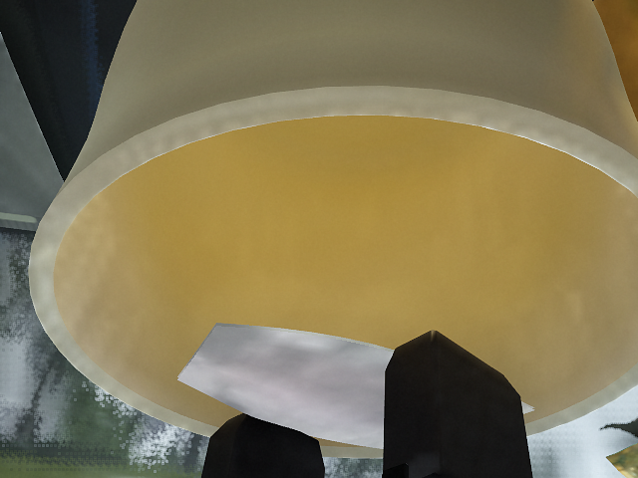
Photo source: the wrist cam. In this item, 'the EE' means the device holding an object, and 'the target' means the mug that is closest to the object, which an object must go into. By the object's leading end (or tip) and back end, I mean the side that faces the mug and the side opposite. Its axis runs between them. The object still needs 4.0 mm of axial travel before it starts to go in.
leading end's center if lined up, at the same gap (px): (358, 369)

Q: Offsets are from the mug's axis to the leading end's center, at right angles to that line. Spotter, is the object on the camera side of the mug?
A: No

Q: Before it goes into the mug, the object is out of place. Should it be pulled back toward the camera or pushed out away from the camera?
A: Pulled back
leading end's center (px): (333, 374)

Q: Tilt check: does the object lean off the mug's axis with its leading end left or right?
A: left

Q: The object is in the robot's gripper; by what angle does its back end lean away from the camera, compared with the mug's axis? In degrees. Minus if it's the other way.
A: 6

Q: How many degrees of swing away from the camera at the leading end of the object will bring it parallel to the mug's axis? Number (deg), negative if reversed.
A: 6
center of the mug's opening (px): (358, 344)
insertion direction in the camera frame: [0.04, -0.78, 0.62]
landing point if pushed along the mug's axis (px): (333, 350)
